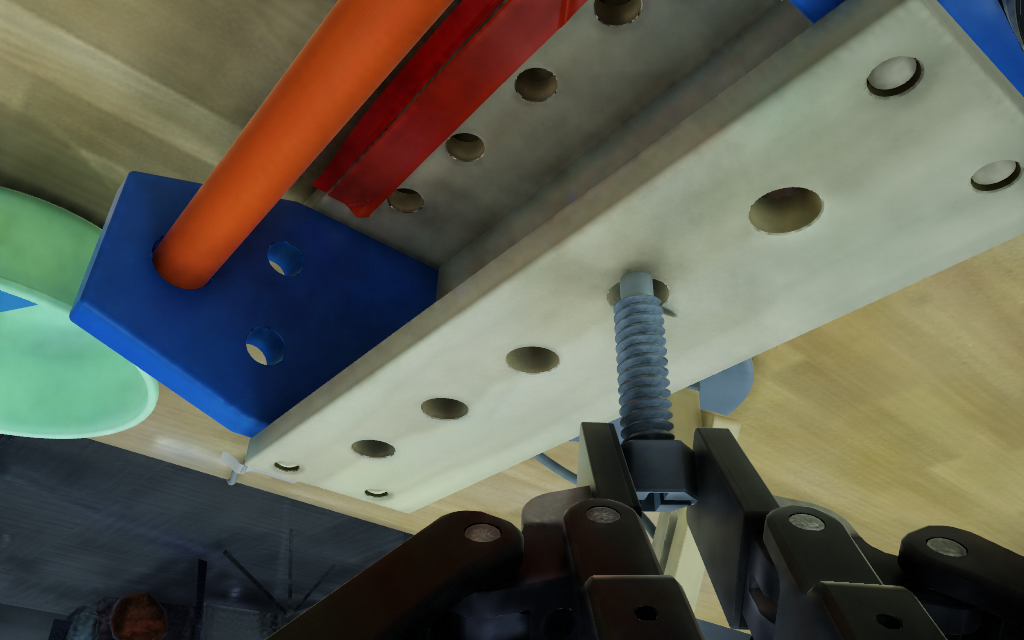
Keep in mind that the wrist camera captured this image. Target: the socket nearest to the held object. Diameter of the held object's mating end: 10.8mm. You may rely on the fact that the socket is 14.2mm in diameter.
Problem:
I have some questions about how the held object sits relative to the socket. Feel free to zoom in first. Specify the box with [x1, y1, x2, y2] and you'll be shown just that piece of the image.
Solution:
[500, 180, 780, 460]
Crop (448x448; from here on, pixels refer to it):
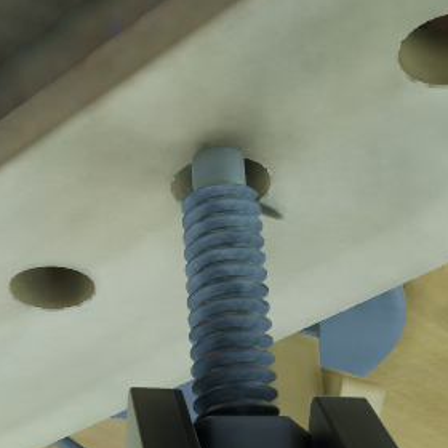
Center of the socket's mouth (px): [221, 185]
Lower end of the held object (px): [217, 156]
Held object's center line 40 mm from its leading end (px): [237, 428]
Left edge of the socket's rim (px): [172, 189]
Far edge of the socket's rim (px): [223, 212]
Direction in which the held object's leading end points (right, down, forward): [0.00, -0.90, 0.44]
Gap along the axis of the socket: 1.2 mm
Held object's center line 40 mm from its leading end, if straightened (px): [233, 414]
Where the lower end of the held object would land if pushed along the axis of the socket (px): [216, 149]
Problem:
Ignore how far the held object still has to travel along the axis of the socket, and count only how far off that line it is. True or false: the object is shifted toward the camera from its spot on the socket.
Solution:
True
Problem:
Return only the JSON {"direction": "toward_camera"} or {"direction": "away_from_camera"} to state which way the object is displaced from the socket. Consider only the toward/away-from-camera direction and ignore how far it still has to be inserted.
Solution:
{"direction": "toward_camera"}
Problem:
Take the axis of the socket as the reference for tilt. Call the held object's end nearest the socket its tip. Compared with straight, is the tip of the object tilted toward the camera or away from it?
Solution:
The tip is tilted 7° toward the camera.
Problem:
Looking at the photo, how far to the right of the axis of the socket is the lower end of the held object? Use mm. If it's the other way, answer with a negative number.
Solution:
-0.4
